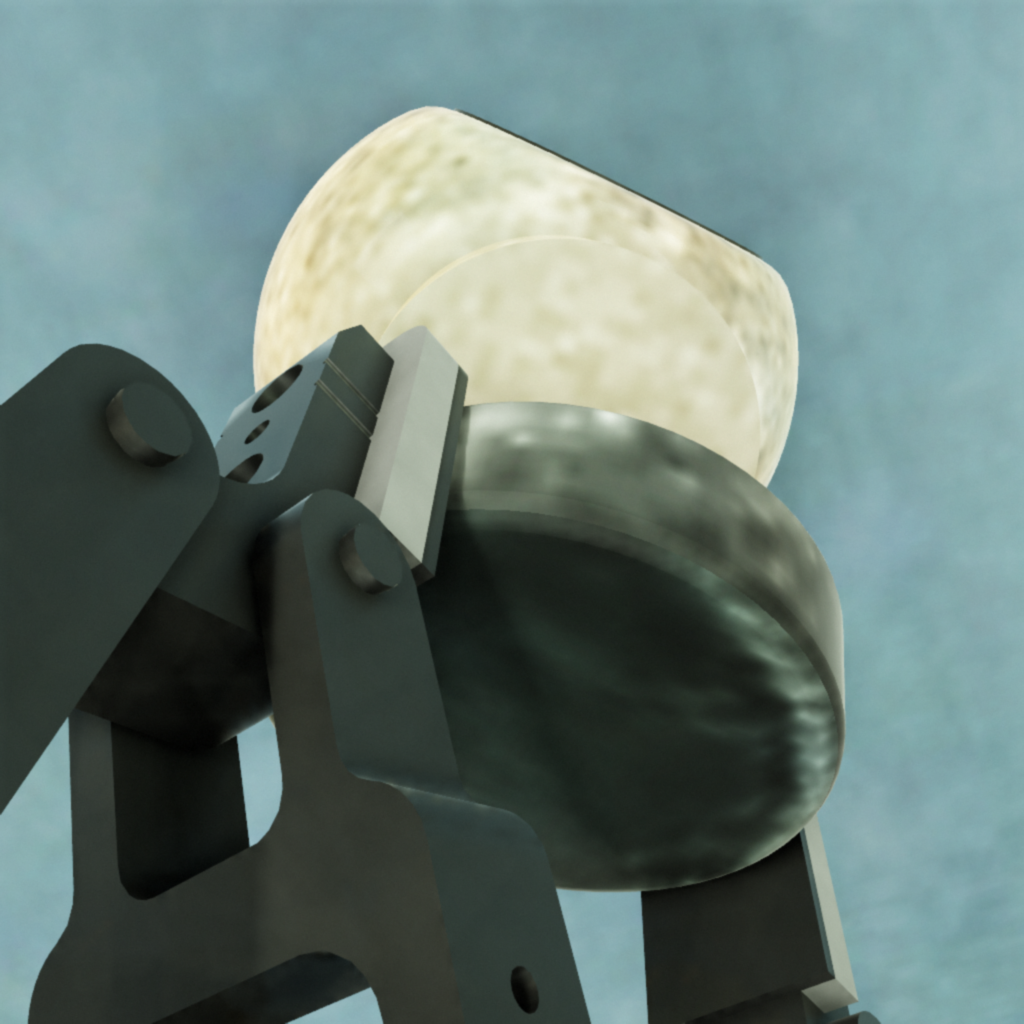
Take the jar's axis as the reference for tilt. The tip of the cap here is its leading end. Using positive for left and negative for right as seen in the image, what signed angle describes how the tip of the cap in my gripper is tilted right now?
-21.2°
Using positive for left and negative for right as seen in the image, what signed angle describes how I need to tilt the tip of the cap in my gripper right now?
21.2°
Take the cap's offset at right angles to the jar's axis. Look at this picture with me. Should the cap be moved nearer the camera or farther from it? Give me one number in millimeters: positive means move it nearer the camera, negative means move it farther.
+14.4 mm
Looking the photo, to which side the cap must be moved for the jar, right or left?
Right
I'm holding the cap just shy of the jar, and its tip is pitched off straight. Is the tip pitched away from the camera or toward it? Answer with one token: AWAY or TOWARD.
TOWARD
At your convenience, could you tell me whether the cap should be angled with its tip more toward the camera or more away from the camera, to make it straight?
Away
